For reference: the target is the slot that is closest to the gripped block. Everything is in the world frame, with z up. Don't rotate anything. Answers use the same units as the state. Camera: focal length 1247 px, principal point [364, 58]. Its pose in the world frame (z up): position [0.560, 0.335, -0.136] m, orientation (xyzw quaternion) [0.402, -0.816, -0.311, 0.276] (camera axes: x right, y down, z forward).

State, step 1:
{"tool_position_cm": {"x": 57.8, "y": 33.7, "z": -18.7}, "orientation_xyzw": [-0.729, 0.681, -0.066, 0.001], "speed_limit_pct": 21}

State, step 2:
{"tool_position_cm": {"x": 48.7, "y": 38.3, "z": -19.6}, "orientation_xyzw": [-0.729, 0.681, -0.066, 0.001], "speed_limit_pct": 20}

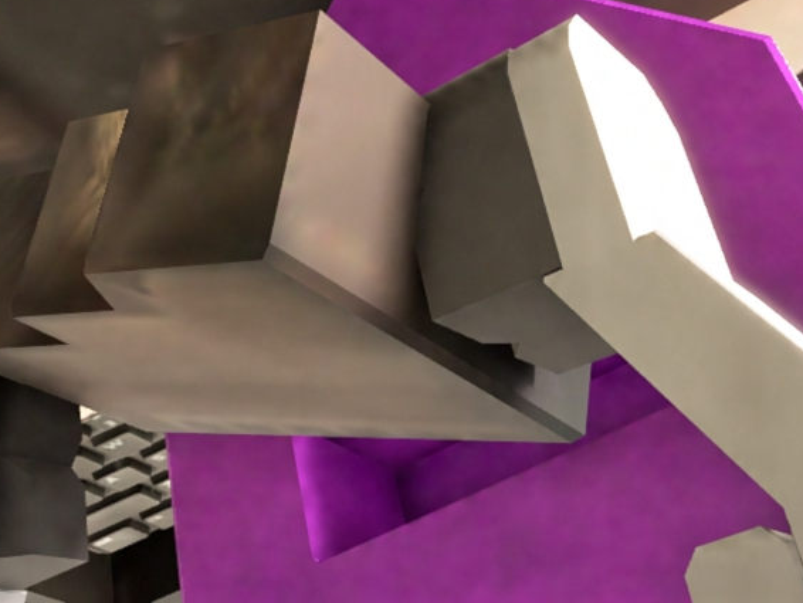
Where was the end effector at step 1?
{"x": 57.8, "y": 33.7, "z": -18.7}
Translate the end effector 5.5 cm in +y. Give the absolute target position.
{"x": 48.7, "y": 43.8, "z": -19.6}
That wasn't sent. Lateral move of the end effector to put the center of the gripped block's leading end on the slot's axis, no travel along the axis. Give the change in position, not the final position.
{"x": 0.0, "y": -0.2, "z": -0.2}
